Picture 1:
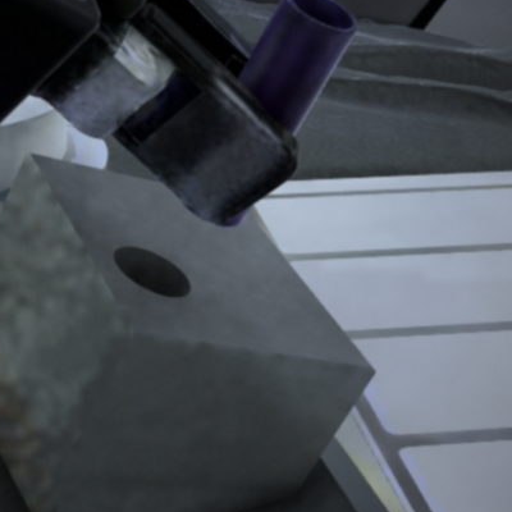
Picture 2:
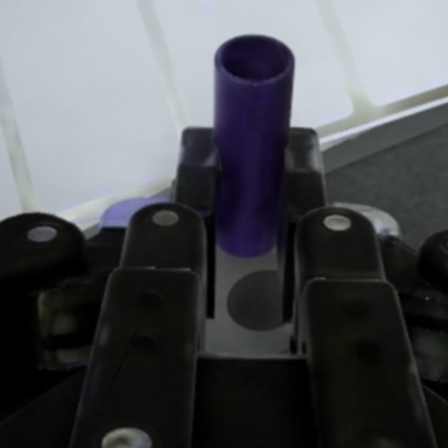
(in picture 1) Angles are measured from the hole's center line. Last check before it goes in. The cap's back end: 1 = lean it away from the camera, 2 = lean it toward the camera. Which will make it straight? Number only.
1
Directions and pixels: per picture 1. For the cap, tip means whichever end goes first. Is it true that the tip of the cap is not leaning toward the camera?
Yes
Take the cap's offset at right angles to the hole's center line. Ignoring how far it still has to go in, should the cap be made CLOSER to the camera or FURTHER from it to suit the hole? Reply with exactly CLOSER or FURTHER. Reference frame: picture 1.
CLOSER
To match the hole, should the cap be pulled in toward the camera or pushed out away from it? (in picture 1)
Pulled in
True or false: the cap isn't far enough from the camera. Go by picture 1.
False
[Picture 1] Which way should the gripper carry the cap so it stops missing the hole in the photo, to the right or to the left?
It should carry it to the left.
